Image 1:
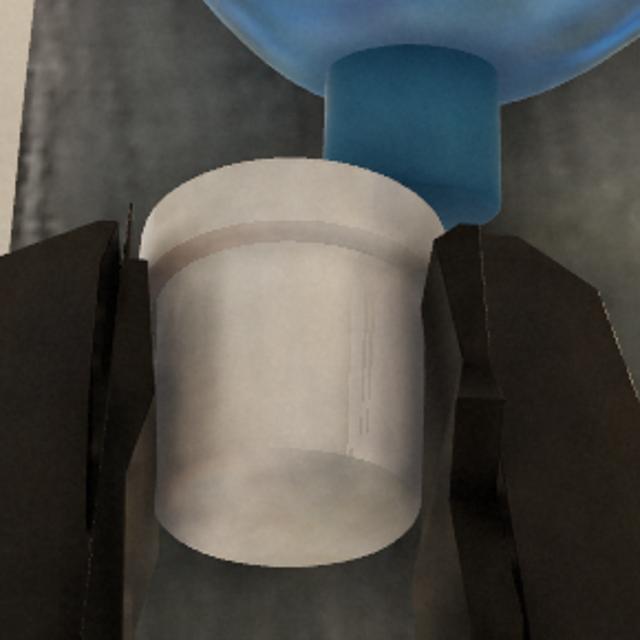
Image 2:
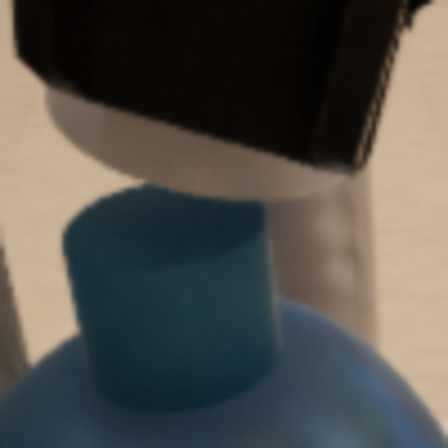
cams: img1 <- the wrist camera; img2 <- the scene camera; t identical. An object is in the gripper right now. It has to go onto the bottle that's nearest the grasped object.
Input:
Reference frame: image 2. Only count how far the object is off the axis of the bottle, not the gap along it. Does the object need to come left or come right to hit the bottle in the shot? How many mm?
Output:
Left, 4.3 mm
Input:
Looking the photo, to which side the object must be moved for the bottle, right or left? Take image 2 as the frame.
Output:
Left
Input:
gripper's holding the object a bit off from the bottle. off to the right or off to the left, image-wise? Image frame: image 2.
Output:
to the right
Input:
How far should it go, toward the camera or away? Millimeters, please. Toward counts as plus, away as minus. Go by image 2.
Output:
+9.0 mm
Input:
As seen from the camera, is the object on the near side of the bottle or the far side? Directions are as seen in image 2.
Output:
far
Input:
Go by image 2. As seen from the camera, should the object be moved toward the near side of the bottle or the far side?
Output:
near
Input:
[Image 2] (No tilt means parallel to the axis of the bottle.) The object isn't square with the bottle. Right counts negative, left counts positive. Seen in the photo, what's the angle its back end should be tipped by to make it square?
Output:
16°
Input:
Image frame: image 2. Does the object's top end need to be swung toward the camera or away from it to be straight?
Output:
The top end needs to be swung away from the camera.
